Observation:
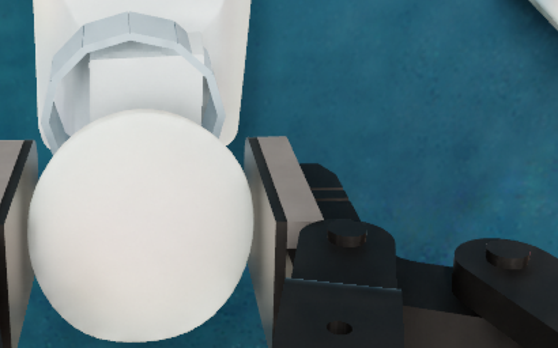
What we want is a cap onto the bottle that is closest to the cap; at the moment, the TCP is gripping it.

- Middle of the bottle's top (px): (134, 118)
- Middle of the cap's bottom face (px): (139, 217)
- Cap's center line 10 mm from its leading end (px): (140, 228)
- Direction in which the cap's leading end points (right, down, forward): [0.00, -0.03, 1.00]
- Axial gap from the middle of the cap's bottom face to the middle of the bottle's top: 1.08 cm
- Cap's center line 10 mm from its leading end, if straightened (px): (141, 250)
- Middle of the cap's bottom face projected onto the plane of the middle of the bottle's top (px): (138, 186)
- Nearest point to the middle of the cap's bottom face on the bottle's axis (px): (136, 146)
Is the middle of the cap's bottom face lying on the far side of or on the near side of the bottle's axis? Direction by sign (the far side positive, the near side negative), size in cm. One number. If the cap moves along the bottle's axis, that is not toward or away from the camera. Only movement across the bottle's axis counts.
1.36
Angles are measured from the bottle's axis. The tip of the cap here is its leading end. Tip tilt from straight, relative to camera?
22° away from the camera.
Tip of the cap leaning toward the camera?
No
